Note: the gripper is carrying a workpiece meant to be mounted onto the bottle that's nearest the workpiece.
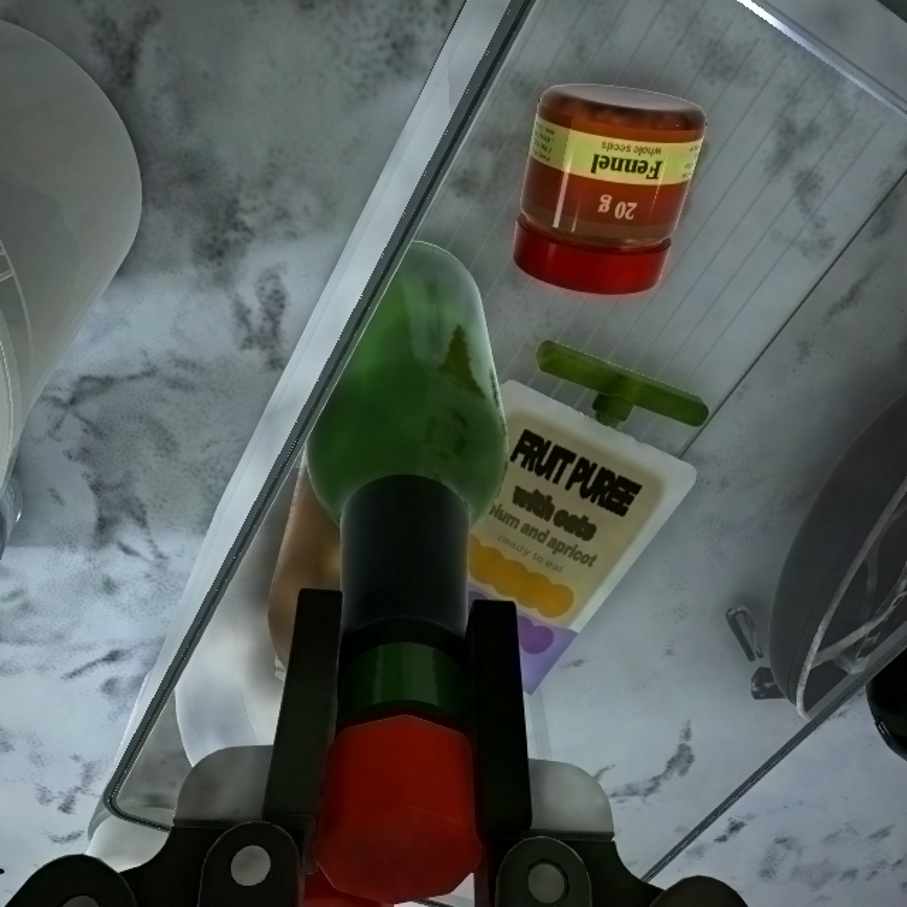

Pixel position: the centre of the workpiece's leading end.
[399, 768]

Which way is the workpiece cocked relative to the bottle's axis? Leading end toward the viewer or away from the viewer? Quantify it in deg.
1 deg toward

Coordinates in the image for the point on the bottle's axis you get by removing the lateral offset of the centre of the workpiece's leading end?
[402, 761]

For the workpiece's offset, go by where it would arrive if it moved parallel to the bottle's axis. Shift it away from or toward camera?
Toward

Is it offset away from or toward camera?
Away

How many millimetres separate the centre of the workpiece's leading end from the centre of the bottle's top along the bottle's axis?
2.9 mm

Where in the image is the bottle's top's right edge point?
[468, 745]

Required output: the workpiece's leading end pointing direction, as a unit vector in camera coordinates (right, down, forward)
[-0.03, -0.54, 0.84]

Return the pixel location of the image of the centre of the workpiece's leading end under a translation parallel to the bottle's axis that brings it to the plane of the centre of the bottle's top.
[400, 752]

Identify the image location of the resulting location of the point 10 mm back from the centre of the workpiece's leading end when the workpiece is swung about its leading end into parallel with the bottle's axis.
[398, 828]

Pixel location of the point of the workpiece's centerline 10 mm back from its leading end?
[398, 829]

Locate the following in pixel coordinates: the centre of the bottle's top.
[402, 745]

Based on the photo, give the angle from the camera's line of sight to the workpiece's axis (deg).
53
